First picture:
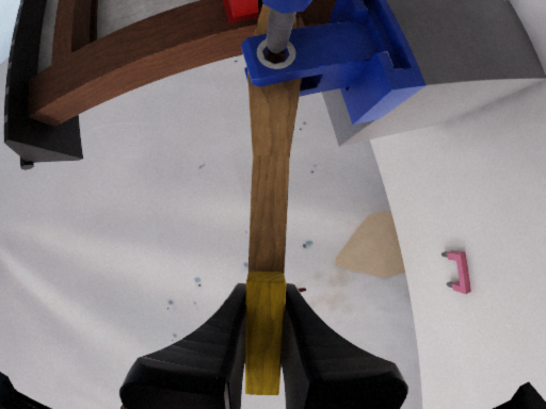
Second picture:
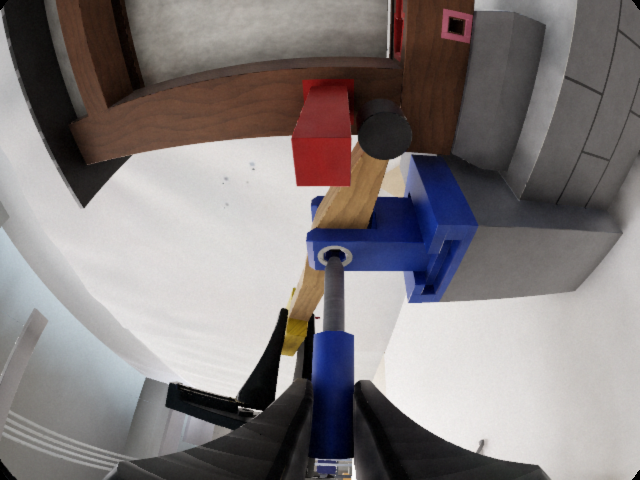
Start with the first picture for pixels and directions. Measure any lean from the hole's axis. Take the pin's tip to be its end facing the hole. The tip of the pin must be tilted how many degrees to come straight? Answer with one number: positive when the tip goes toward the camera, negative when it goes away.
+3.4°

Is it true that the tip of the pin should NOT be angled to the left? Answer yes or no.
yes

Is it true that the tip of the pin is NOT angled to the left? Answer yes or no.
no

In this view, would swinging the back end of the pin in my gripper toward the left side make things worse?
No
